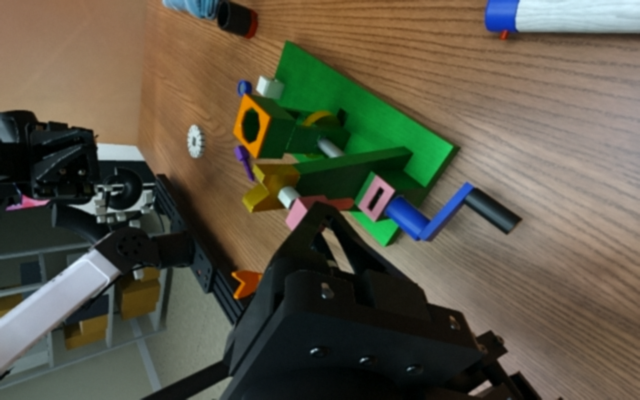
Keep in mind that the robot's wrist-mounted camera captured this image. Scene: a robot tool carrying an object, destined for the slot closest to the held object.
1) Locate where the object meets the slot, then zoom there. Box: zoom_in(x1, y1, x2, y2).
zoom_in(270, 130, 410, 270)
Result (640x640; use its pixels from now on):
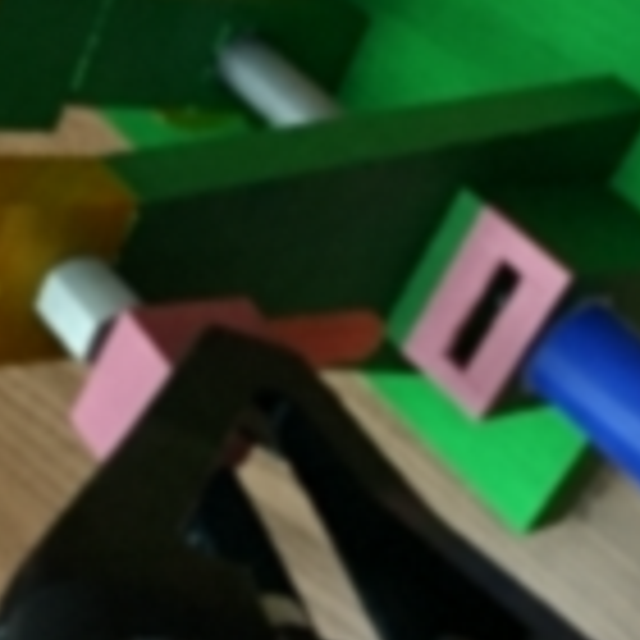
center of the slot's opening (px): (480, 315)
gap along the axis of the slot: 37 mm
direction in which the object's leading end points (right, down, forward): [0.73, -0.07, 0.68]
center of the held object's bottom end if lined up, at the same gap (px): (336, 333)
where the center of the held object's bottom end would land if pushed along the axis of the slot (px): (499, 345)
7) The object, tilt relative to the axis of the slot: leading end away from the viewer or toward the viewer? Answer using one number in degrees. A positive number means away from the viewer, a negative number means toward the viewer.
-1
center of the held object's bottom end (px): (355, 367)
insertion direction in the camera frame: [0.71, -0.07, 0.70]
